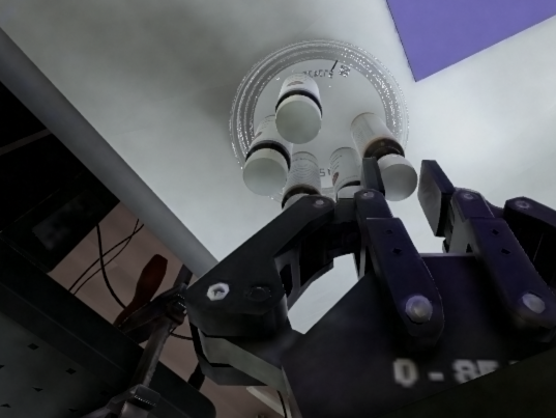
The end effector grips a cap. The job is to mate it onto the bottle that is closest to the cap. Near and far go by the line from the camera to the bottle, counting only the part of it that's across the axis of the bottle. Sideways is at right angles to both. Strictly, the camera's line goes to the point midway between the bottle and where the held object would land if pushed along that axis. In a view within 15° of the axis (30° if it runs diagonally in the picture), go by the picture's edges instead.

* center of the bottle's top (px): (387, 166)
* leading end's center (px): (391, 172)
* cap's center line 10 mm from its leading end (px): (395, 180)
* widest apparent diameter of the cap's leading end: 39 px
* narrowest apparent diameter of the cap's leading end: 34 px
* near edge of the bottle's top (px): (380, 152)
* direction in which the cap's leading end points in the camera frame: [-0.12, -0.43, 0.90]
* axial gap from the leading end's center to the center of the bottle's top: 3.7 mm
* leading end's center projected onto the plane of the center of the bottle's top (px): (389, 169)
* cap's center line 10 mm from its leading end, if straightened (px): (395, 180)
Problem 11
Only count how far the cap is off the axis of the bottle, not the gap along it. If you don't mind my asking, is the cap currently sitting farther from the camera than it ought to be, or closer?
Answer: farther
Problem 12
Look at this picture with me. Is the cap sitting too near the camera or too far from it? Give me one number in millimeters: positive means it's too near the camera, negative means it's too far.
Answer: -2.2 mm
